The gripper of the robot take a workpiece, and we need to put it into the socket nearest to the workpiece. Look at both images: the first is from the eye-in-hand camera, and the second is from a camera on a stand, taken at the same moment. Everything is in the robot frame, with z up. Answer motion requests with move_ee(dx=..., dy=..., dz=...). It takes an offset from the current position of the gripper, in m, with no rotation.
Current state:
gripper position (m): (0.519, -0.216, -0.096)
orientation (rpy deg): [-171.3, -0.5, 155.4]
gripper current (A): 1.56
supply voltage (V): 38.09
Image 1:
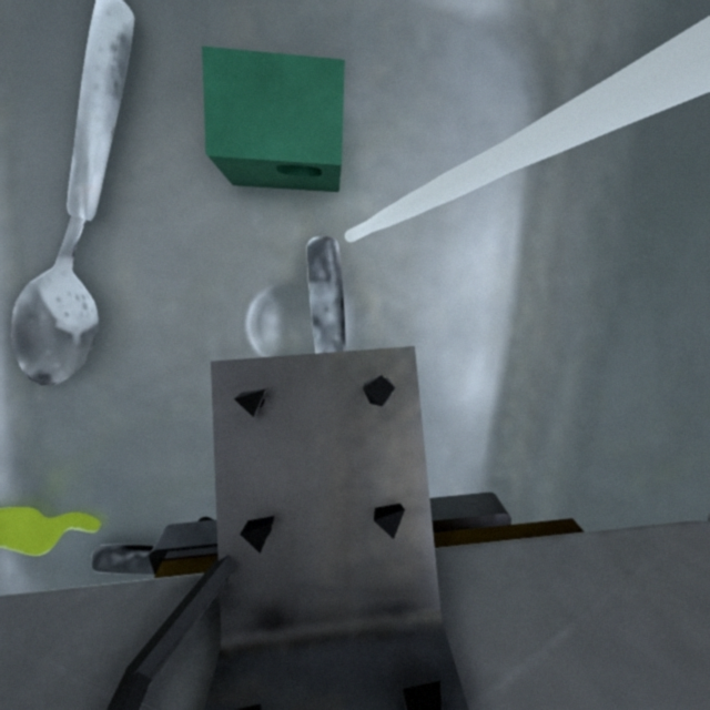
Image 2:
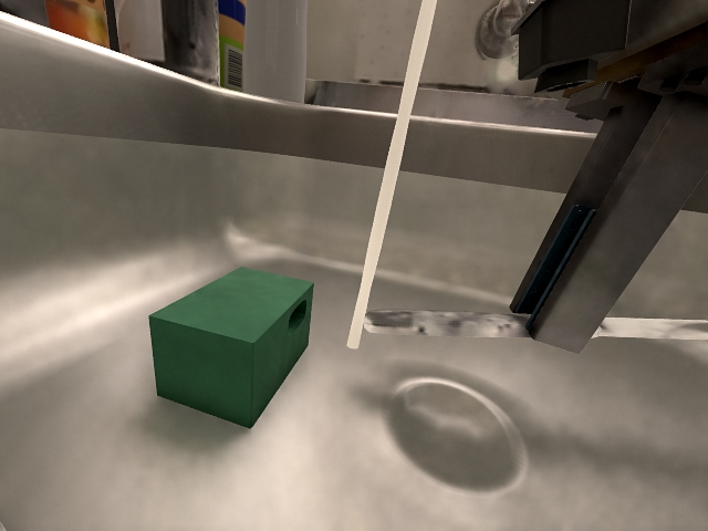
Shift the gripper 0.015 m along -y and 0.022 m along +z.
move_ee(dx=0.000, dy=-0.015, dz=0.022)
